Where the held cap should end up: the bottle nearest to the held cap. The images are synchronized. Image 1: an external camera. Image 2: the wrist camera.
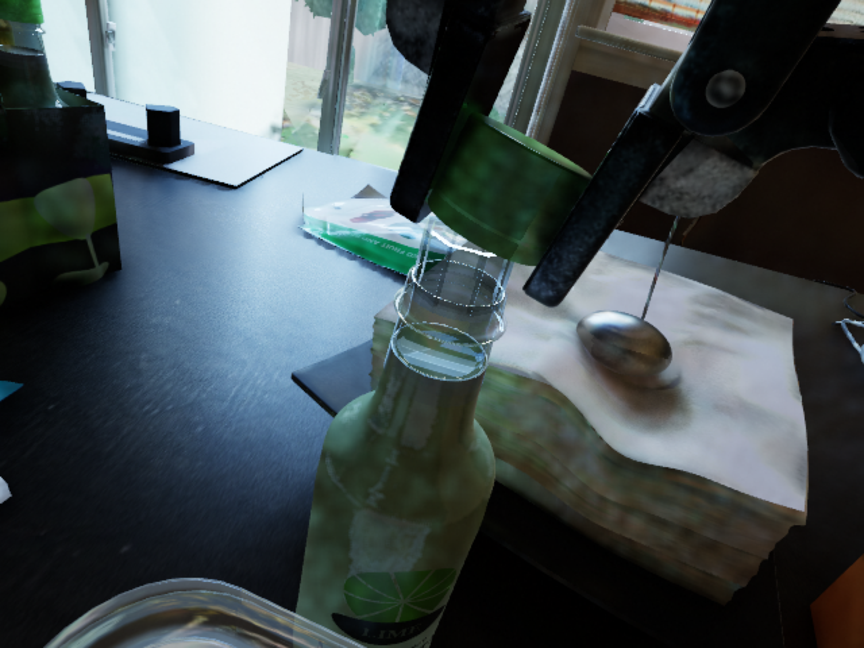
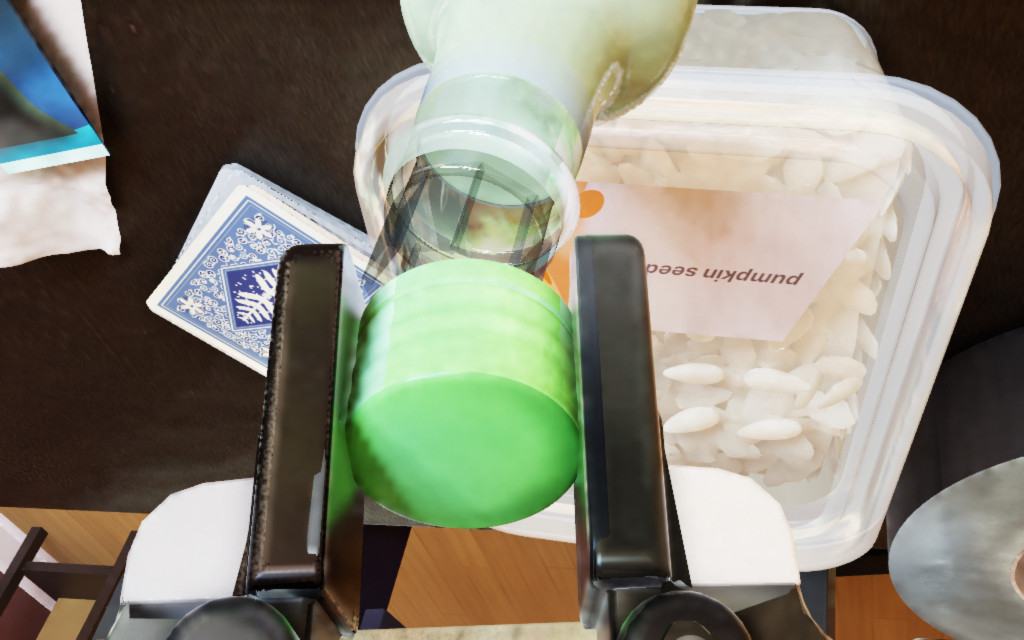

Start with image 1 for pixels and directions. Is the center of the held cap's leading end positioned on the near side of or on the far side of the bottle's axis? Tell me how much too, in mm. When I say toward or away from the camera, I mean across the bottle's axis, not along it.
3.9 mm to the near side
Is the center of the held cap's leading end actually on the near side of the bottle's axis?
Yes
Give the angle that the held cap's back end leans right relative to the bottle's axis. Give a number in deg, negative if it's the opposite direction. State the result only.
12
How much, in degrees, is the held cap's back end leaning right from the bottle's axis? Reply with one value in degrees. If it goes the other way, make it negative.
12
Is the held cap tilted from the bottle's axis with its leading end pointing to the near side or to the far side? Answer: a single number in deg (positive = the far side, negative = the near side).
-5
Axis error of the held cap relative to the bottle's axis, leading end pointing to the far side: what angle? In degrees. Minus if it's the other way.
-5
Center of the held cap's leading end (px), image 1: (486, 230)
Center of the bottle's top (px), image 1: (472, 234)
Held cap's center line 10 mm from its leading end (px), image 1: (511, 183)
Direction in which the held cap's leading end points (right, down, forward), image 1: [-0.43, 0.79, 0.44]
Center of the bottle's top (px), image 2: (447, 301)
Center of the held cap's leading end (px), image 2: (468, 342)
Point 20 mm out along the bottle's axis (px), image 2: (401, 441)
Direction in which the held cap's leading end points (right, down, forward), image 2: [0.00, -0.67, 0.74]
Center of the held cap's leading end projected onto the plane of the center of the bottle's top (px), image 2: (474, 323)
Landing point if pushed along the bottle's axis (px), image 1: (482, 243)
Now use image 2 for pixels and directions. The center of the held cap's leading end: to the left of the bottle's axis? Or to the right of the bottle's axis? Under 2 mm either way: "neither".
Right
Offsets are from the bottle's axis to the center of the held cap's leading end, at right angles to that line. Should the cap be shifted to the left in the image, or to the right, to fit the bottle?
It should be shifted to the left.
